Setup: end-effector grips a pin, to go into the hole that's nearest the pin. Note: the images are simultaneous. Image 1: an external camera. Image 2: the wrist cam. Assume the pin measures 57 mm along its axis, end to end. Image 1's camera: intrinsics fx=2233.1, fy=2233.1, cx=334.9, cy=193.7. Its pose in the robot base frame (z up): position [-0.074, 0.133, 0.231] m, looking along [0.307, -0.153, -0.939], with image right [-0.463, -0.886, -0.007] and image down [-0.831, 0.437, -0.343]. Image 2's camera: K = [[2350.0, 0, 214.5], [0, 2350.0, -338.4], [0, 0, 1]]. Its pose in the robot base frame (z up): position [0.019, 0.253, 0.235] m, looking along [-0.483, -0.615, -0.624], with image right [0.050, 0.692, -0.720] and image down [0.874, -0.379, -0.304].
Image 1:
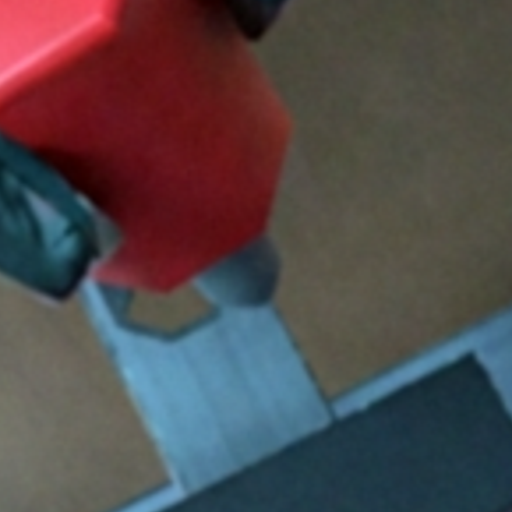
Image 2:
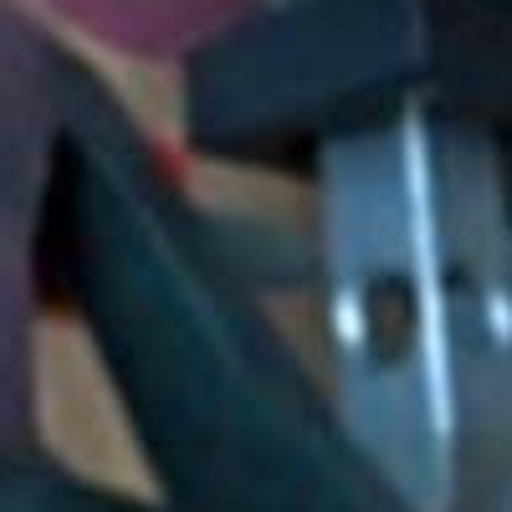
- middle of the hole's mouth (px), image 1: (166, 274)
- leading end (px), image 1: (257, 291)
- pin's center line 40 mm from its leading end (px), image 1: (85, 74)
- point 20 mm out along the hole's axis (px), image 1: (139, 169)
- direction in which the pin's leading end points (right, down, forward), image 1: [0.18, 0.31, 0.93]
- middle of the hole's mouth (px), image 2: (381, 315)
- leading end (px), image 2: (317, 268)
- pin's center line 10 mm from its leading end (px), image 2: (248, 253)
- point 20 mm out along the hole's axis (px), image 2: (206, 281)
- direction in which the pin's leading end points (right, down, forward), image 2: [0.59, 0.32, 0.74]
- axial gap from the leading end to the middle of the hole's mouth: 2 mm
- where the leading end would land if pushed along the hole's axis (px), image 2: (335, 272)
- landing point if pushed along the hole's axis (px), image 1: (259, 301)
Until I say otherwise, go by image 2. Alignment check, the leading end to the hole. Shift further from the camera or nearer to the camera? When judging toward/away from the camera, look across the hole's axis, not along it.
nearer
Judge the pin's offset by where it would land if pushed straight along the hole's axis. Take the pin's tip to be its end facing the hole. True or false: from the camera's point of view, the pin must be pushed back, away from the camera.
False
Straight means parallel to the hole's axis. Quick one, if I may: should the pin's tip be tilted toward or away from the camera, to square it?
Toward
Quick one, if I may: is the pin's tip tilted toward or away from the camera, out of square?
Away
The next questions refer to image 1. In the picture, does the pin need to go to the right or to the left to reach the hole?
It needs to go to the left.
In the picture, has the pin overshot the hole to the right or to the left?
It has overshot to the right.
